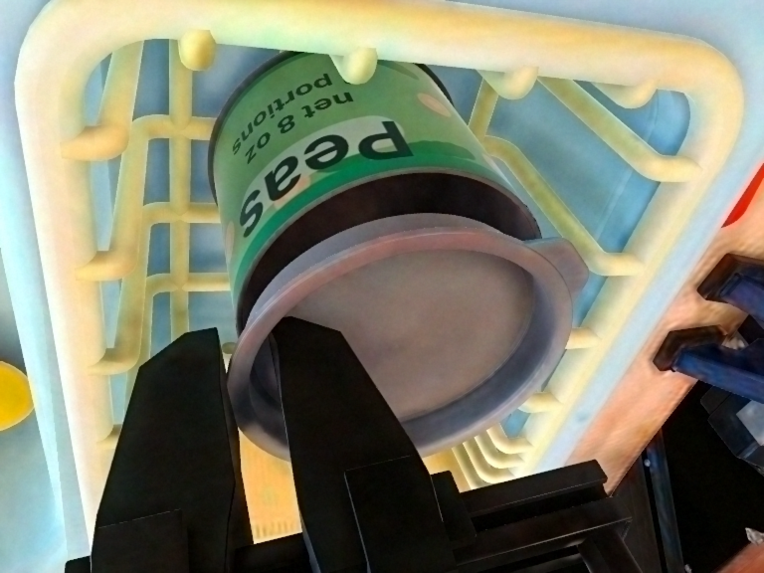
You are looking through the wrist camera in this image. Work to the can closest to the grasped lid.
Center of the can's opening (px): (396, 304)
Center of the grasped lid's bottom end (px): (393, 332)
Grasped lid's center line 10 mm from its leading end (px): (407, 370)
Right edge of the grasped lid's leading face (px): (532, 278)
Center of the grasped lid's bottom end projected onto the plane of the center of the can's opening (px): (386, 314)
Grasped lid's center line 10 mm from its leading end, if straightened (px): (408, 370)

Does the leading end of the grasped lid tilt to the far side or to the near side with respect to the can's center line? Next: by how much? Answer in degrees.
1 degree to the near side

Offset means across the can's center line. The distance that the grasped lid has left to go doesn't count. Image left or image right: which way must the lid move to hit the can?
Image right

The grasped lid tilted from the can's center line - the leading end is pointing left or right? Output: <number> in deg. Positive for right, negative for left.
1

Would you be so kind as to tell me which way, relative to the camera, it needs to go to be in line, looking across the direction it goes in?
Toward the camera

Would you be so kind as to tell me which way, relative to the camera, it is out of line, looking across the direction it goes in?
Away from the camera
